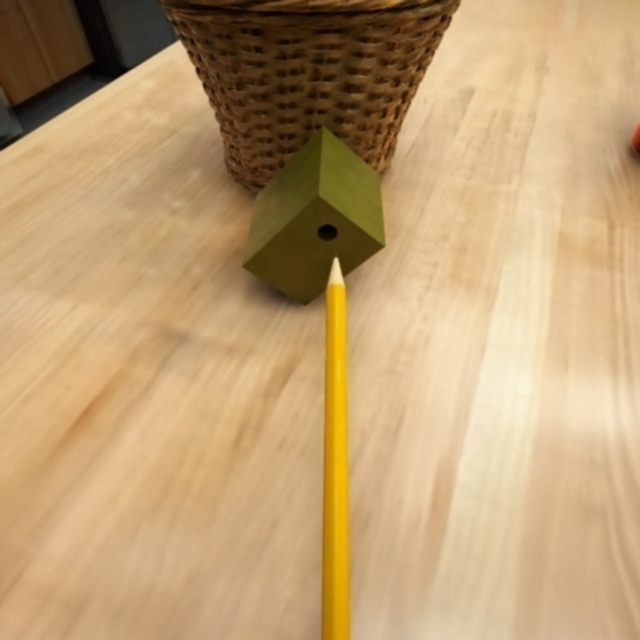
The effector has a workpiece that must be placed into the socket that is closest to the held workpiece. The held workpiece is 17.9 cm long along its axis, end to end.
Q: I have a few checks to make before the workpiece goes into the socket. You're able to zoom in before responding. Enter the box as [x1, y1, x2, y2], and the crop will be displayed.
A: [240, 210, 400, 370]
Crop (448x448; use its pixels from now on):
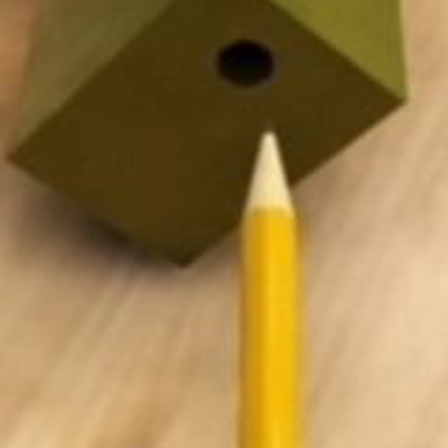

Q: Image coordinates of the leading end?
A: [268, 120]

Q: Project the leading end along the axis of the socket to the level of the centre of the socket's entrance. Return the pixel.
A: [270, 30]

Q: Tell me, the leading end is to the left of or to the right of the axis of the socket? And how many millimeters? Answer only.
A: 3.7 mm right

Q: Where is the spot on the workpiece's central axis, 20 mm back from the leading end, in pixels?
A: [268, 234]

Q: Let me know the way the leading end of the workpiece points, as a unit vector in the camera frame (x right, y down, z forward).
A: [0.02, -0.83, 0.55]

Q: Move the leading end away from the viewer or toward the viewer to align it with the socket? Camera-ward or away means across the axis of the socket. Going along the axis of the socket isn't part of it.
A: Away

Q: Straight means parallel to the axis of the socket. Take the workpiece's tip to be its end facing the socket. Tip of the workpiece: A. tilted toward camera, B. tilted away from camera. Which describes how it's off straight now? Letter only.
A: A

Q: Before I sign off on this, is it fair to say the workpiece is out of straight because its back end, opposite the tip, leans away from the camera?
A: Yes

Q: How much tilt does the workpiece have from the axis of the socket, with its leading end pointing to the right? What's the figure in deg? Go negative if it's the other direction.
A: -0.9

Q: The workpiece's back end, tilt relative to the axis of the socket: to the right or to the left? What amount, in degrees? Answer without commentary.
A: 0.9° right

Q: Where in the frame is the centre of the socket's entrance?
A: [245, 64]

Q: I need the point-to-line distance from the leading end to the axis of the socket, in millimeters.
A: 7.5
